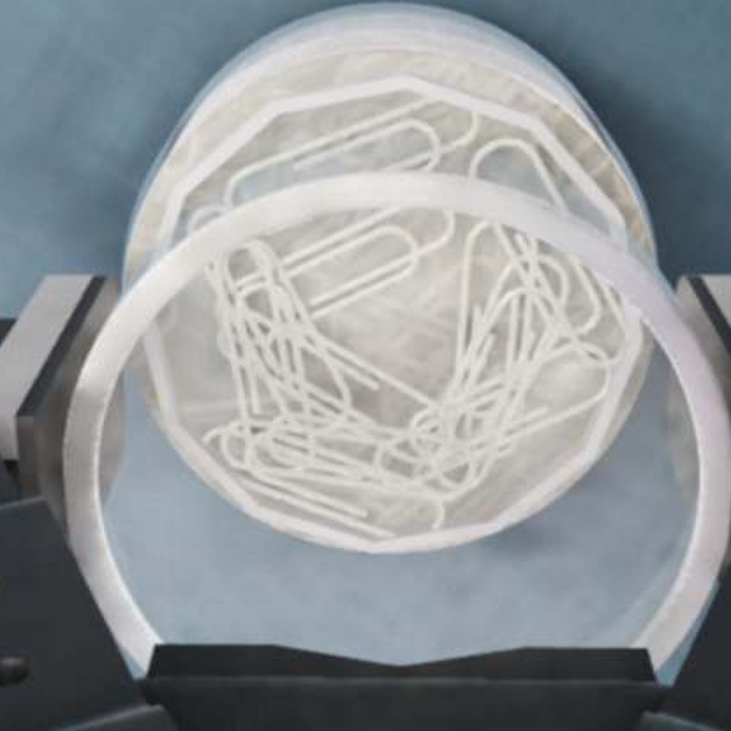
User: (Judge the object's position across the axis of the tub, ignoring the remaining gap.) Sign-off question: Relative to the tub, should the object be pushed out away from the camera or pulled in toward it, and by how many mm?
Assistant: In toward the camera, 6 mm

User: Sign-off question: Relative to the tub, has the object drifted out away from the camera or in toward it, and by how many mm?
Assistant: Out away from the camera, 6 mm

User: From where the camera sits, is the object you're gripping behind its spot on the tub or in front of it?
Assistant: Behind

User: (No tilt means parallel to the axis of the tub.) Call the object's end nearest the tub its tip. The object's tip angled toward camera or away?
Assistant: toward

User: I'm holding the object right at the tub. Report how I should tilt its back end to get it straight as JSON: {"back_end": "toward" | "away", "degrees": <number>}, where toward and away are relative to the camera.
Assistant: {"back_end": "toward", "degrees": 2}
